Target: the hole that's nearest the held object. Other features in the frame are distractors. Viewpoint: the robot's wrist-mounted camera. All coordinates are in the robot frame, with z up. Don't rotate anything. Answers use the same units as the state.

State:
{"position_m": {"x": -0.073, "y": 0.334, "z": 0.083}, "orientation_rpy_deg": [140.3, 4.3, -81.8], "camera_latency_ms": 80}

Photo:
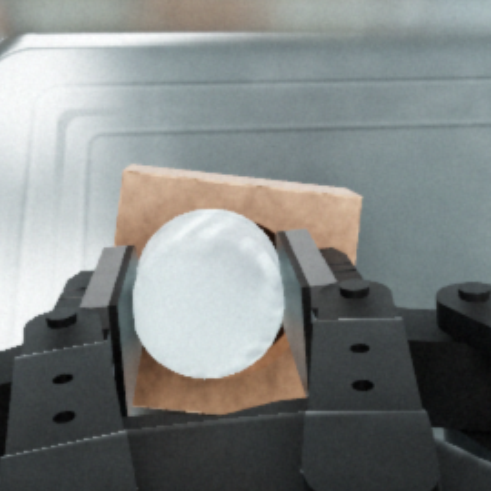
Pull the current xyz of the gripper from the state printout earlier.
{"x": -0.073, "y": 0.334, "z": 0.083}
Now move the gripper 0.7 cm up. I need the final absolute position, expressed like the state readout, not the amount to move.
{"x": -0.073, "y": 0.334, "z": 0.090}
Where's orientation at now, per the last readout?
[140.3, 4.3, -81.8]
